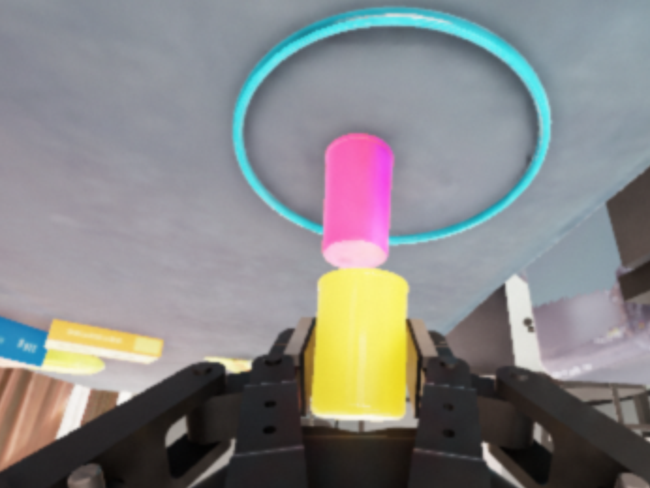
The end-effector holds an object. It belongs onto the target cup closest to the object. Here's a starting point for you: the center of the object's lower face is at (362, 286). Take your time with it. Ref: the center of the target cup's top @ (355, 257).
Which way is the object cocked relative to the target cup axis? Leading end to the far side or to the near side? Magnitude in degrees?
1° to the near side

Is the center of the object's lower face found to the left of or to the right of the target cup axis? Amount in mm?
3.8 mm right

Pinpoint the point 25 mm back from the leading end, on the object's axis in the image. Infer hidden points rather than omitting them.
(360, 346)

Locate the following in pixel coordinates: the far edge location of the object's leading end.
(361, 302)

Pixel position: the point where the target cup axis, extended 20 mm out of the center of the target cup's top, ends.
(353, 300)

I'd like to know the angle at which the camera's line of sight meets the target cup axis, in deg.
62

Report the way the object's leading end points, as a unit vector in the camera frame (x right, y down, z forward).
[0.04, -0.92, 0.39]

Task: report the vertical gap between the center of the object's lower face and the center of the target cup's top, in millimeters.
14.2

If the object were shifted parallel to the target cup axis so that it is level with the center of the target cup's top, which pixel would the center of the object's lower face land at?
(363, 256)
